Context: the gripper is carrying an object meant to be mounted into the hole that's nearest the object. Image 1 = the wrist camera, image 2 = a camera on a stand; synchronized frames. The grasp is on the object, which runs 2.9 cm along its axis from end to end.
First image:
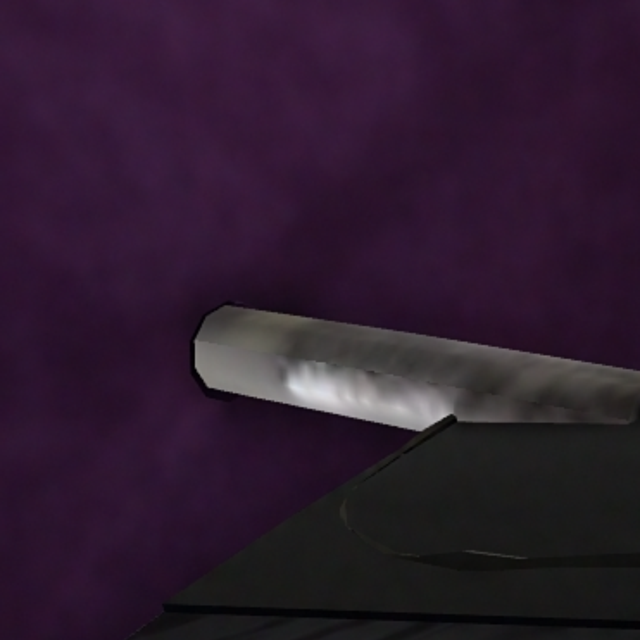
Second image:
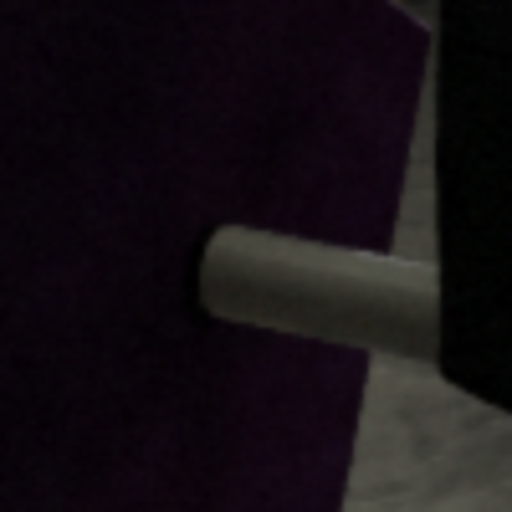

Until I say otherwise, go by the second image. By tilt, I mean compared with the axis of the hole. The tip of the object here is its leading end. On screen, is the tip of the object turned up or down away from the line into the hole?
up
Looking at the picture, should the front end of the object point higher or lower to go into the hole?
lower
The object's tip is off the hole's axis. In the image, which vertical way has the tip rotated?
Up
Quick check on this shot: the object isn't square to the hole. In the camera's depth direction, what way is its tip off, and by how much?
Away from the camera, 2°
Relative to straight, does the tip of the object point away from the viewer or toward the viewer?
away
